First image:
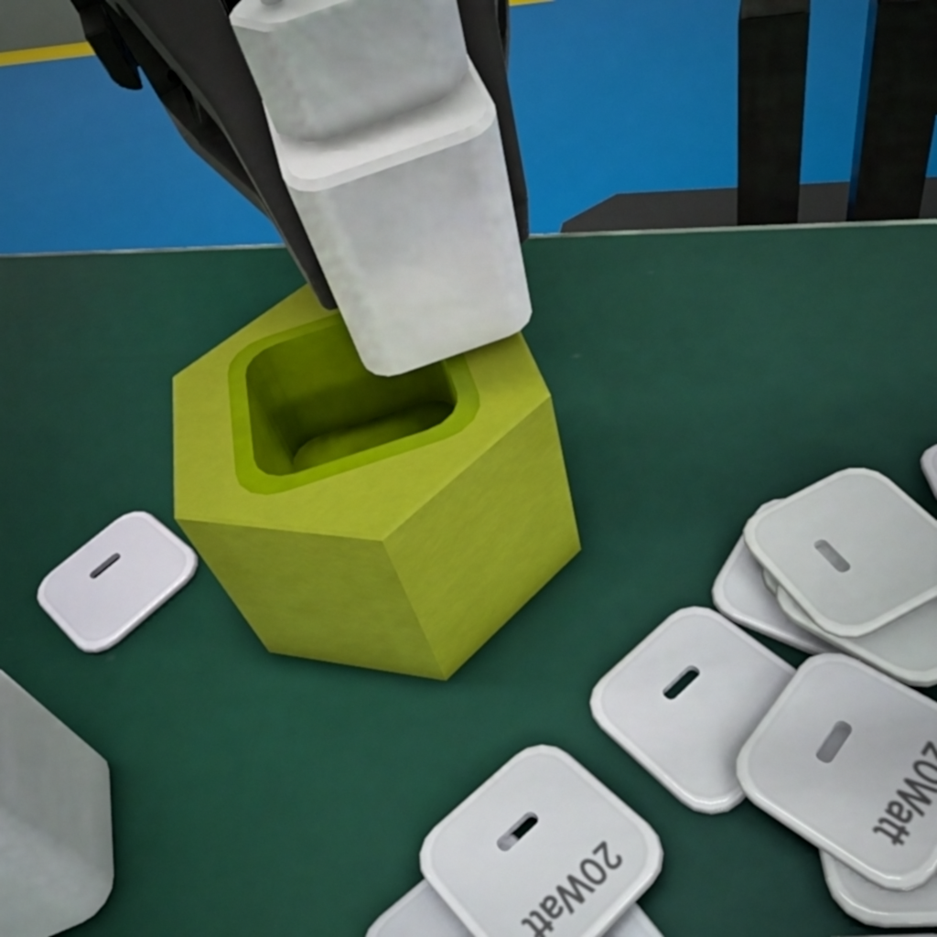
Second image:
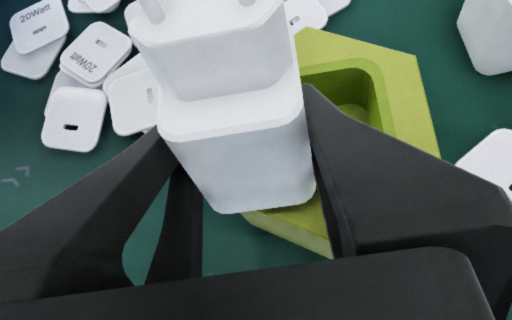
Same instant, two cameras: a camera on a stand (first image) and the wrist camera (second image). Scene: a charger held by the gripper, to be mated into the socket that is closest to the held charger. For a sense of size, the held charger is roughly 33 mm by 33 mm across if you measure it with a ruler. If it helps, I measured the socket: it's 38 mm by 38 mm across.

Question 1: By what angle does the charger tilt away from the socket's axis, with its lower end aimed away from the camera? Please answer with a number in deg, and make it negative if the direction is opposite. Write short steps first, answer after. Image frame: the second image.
If it were straight, the charger would be seen about 22° from end-on
It's seen about 30° from end-on
Its back end leans 30 - 22 = 8° farther from the camera, so its lower end points closer to the camera
Final answer: -8
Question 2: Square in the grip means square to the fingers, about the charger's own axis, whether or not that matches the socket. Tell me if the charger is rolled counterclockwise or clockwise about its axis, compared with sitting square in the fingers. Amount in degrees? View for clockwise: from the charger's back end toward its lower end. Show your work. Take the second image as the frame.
Across its lower end, its midline runs from (208, 169) to (311, 154)
Square in the fingers, that would run from (208, 170) to (311, 153)
So it's rolled about 1° clockwise
Final answer: 1° clockwise
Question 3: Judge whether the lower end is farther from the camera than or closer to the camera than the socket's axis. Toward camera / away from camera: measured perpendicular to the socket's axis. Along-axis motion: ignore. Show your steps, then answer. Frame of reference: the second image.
The second image: lower end at (259, 161), socket at (320, 124)
The first image: lower end at (432, 297), socket at (346, 383)
Let g be the gap along the axis, d the offset away from the second image's camera, and s the offset to the right in the second image
s ≈ -22.2 mm
In the second image it looks -9.3 mm out along the axis: 0.41 g + 0.89 d + 0.17 s = -9.3
In the first image it looks 9.0 mm out along the axis: 0.78 g - 0.62 d - 0.03 s = 9.0
Solving: g = 4.2 mm, d = -8.1 mm
Final answer: closer
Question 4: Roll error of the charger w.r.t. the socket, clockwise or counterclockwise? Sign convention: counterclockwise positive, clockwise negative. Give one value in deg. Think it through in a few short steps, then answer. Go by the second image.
Across its lower end, its midline runs from (208, 169) to (311, 154)
Matched to the socket, that would run from (208, 168) to (311, 154)
So it's rolled about 1° counterclockwise
Final answer: 1
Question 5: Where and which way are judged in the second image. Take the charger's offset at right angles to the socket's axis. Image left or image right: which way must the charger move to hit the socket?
Image right
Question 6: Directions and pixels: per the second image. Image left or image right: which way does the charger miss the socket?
Image left
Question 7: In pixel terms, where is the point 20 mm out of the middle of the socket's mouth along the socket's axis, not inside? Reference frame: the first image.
(310, 298)
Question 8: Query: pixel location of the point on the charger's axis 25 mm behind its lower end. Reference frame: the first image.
(401, 194)
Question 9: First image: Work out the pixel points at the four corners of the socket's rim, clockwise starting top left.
(243, 354), (422, 296), (466, 417), (256, 486)
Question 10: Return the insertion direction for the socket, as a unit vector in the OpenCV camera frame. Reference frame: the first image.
[0.21, 0.66, 0.72]
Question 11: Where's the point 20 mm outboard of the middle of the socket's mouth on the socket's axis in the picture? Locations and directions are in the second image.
(317, 95)
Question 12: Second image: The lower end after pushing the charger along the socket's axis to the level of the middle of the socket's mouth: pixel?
(261, 166)
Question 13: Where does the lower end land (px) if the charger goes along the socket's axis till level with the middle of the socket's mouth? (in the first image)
(437, 314)
